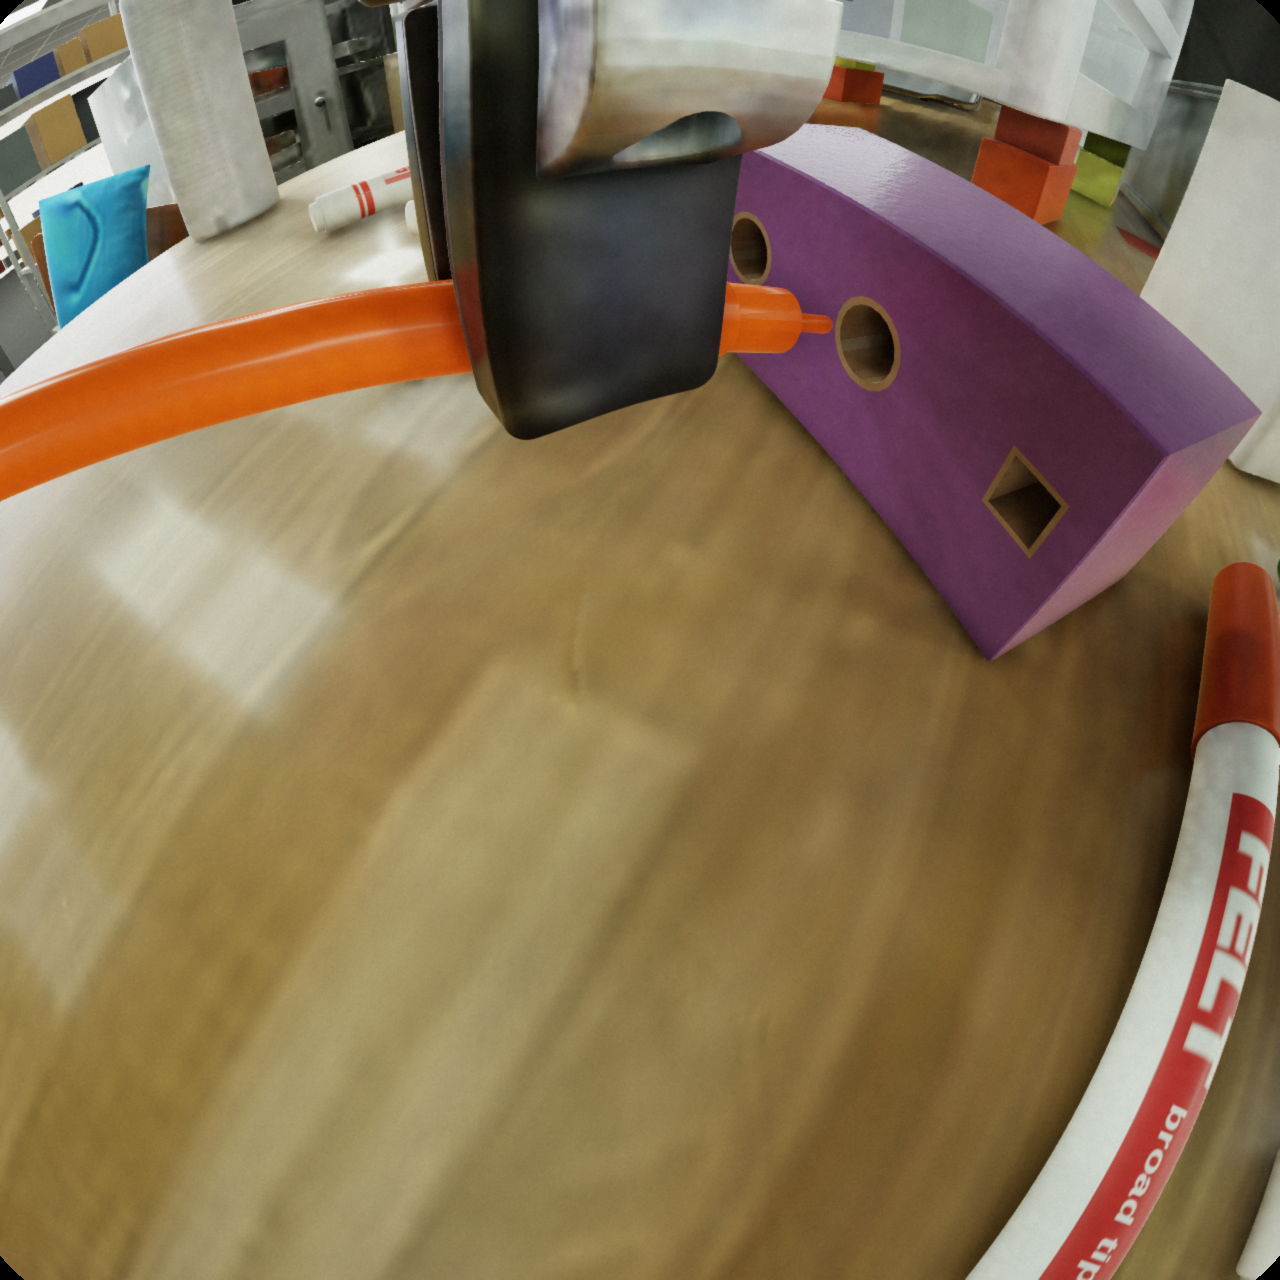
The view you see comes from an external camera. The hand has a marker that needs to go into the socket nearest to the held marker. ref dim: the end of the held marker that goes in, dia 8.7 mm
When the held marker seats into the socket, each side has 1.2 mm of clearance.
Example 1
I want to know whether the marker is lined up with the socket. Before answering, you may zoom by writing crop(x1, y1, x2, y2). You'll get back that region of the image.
crop(660, 110, 960, 410)
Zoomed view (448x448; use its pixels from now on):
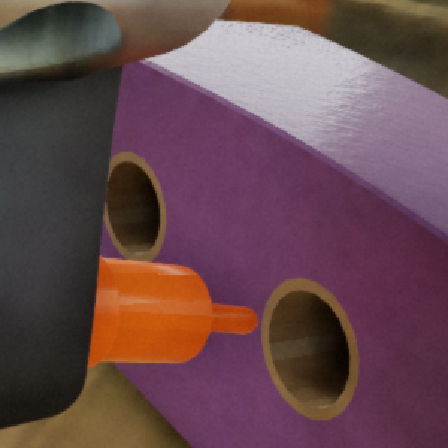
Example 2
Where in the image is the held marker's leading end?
(253, 321)
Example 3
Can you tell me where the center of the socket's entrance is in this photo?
(307, 349)
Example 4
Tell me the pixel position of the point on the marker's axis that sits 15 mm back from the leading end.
(128, 312)
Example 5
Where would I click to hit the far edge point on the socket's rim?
(270, 353)
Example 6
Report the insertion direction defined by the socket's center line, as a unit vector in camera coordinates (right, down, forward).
[0.91, -0.35, 0.21]
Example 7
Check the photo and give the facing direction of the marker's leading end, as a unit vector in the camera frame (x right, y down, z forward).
[0.86, -0.27, 0.43]
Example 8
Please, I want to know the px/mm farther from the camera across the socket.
7.0
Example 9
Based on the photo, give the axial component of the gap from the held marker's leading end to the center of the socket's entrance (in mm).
3.4 mm
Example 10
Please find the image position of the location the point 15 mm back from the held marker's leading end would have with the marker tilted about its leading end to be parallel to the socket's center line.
(113, 344)
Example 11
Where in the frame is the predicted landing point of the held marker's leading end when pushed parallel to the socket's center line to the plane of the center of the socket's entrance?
(281, 317)
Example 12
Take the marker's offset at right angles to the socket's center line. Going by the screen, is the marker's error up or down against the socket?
The error is up on the screen.
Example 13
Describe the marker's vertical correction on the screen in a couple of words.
Move it down
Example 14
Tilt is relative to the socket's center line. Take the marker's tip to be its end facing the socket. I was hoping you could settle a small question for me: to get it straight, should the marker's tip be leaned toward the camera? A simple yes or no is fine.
Yes
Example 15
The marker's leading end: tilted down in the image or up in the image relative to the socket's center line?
down
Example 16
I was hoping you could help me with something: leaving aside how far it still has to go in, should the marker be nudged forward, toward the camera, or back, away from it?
forward
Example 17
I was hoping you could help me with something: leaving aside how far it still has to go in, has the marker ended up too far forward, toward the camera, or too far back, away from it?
back
